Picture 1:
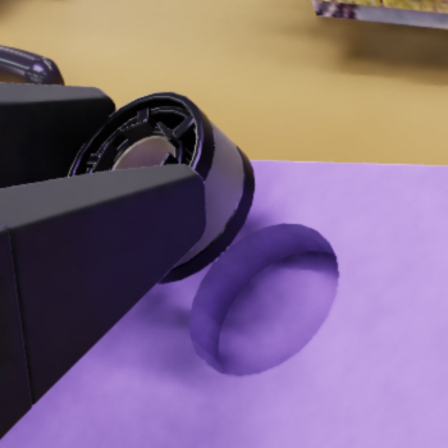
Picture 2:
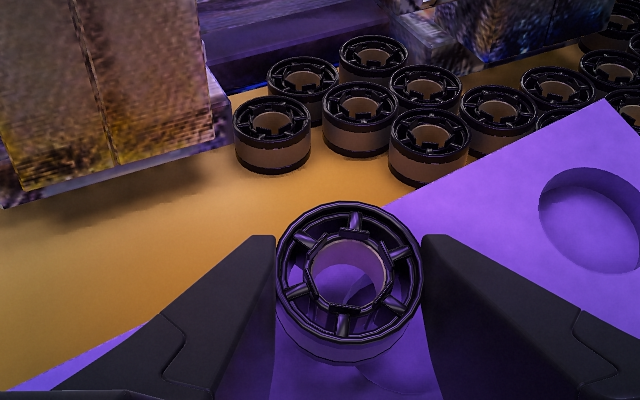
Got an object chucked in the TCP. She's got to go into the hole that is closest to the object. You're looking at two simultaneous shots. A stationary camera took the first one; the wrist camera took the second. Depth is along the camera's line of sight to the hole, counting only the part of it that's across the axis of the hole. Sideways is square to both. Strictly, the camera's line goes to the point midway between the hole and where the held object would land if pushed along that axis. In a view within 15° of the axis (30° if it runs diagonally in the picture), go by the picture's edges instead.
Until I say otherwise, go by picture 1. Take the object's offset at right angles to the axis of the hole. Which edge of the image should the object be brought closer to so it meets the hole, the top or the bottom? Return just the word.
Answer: bottom
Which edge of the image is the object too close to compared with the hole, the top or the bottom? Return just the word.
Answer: top
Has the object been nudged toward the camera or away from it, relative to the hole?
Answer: Away from it
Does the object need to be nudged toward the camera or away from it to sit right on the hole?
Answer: Toward it
